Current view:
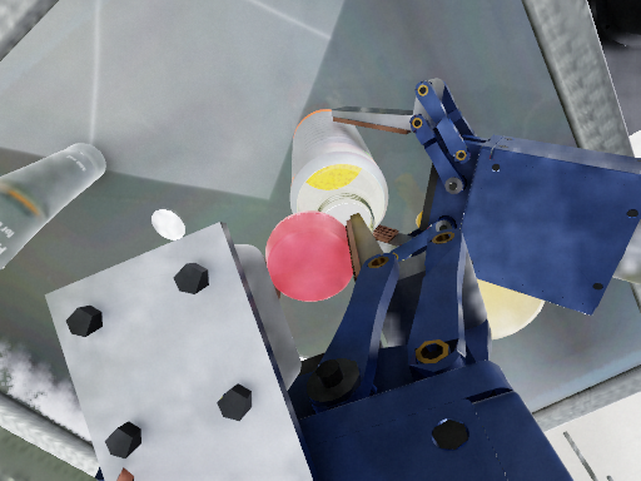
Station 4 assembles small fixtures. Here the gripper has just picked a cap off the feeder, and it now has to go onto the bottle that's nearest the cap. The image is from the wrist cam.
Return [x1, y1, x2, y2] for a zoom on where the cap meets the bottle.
[200, 120, 430, 350]
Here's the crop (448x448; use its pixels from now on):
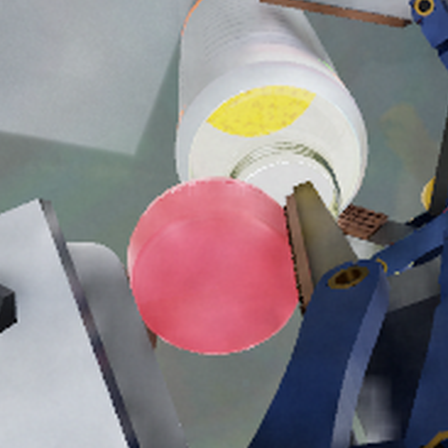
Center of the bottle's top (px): [285, 211]
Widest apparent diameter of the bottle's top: 112 px
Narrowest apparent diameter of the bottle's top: 97 px
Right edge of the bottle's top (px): [340, 202]
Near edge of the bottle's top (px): [278, 159]
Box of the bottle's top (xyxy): [229, 159, 340, 258]
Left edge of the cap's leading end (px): [136, 258]
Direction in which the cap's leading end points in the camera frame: [-0.05, -0.49, 0.87]
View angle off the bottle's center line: 28 degrees
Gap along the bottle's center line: 26 mm
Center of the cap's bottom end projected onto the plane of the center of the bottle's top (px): [212, 197]
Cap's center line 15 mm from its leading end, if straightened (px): [216, 280]
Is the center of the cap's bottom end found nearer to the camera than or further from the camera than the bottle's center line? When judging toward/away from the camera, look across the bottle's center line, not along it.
Nearer
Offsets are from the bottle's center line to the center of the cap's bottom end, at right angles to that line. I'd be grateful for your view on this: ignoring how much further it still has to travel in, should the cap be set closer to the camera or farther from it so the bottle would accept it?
farther
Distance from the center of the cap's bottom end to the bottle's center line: 20 mm
